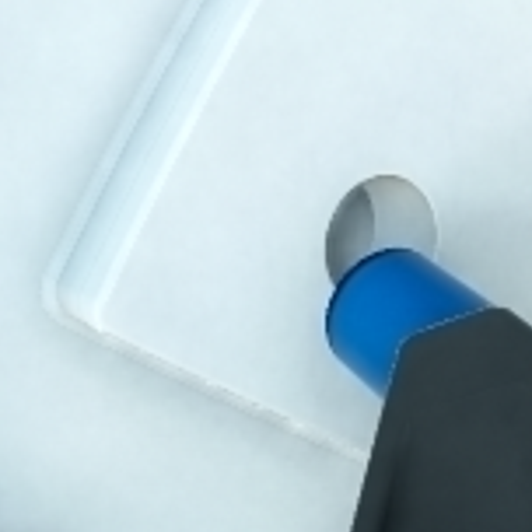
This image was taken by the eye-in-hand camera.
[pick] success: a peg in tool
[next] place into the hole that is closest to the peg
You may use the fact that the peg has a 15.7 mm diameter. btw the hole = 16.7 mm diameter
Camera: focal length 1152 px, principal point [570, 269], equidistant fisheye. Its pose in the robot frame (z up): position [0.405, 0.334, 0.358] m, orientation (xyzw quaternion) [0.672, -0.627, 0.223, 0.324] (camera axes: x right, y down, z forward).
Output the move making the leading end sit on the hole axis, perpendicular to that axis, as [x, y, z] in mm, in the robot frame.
[6.8, -4.6, 0.0]
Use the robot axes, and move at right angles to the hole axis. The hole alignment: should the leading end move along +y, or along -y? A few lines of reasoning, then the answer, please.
Move toward the bottom of the picture ≈ -7.6 mm, along [-0.98, 0.21, 0.00]
Move to the far side ≈ 3.0 mm, along [-0.21, -0.98, 0.00]
y: -7.6 × 0.21 + 3.0 × -0.98 = -4.5 mm
=> -y
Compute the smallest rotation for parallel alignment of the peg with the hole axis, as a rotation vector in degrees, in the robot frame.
[6, 12, 0]
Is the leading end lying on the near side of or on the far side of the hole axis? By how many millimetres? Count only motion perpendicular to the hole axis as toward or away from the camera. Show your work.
Leading end at [384, 310], hole at [383, 244]
Gap along the axis ≈ 7.6 mm
Pushed straight in, it lands at [348, 298]
Its miss has a component of 20.0 px to the near side
Scale that way ≈ 6.6 px/mm
Offset = 20.0 / 6.6 = 3.0 mm
=> Near side, 3.0 mm
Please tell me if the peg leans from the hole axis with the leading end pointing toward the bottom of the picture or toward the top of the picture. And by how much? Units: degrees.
Up, 13°
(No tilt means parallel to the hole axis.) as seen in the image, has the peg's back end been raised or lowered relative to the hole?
it's been lowered.
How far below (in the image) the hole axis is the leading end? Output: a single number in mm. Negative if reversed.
7.6
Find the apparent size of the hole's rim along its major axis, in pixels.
138 px
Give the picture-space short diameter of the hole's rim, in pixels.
109 px
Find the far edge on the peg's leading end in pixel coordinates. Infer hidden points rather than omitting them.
[436, 324]
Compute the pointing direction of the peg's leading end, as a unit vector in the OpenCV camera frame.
[-0.59, -0.35, 0.72]
